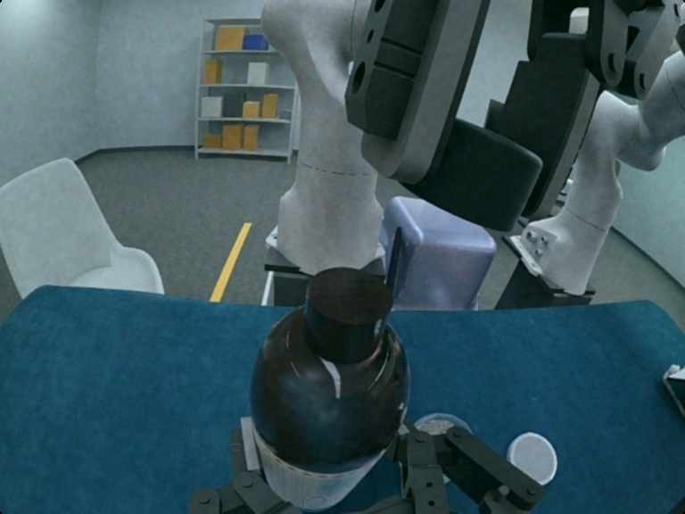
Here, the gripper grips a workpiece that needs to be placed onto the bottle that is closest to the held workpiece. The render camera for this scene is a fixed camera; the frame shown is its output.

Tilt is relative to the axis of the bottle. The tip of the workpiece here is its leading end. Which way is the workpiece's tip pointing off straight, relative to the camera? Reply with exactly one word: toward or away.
toward

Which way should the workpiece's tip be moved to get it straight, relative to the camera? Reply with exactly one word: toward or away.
away

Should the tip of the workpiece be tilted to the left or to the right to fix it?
The tip should be tilted to the right.

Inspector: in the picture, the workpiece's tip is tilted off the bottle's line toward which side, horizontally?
Left

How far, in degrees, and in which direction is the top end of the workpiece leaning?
6° to the right

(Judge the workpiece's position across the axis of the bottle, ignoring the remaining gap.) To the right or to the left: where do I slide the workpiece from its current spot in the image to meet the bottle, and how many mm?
To the left, 18.4 mm

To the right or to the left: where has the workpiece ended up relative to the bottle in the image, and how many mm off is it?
To the right, 18.4 mm
